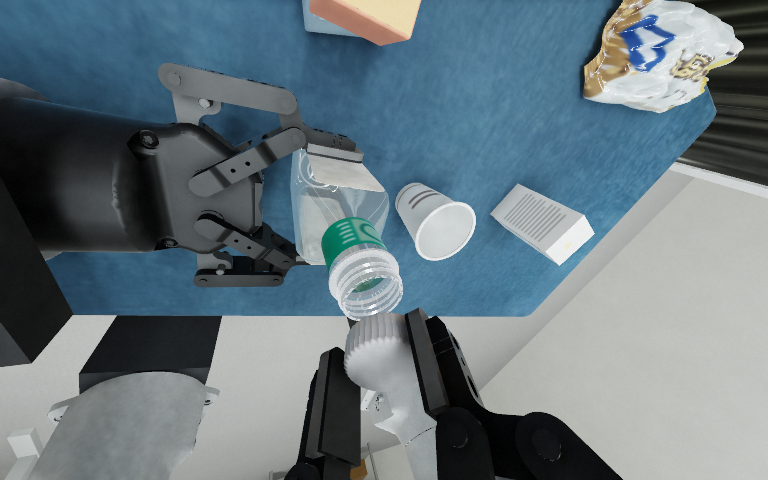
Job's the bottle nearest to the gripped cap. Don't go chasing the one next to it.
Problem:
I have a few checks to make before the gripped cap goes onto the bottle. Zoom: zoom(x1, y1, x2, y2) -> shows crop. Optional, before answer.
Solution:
zoom(280, 210, 460, 390)
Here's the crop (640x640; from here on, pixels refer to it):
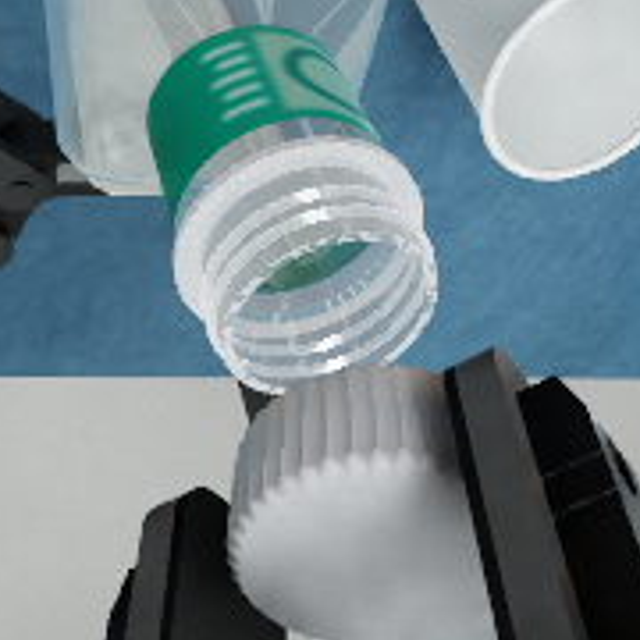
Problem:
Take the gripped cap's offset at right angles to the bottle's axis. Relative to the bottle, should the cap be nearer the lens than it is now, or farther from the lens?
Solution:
Nearer
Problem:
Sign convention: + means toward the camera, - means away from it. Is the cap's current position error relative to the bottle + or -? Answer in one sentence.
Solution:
The error is -.
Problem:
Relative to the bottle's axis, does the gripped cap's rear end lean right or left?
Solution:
left
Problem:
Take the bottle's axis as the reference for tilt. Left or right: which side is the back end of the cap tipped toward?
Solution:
Left
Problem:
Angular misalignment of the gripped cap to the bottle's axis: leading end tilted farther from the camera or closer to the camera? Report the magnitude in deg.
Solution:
11.4° farther
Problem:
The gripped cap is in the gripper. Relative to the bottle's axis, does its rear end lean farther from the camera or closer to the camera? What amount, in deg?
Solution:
11.4° closer
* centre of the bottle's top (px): (334, 318)
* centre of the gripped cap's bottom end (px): (375, 464)
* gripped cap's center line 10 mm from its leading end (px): (379, 533)
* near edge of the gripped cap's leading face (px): (343, 364)
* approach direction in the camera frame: [-0.34, -0.55, 0.76]
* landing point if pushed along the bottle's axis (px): (344, 384)
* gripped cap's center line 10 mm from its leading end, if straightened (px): (403, 535)
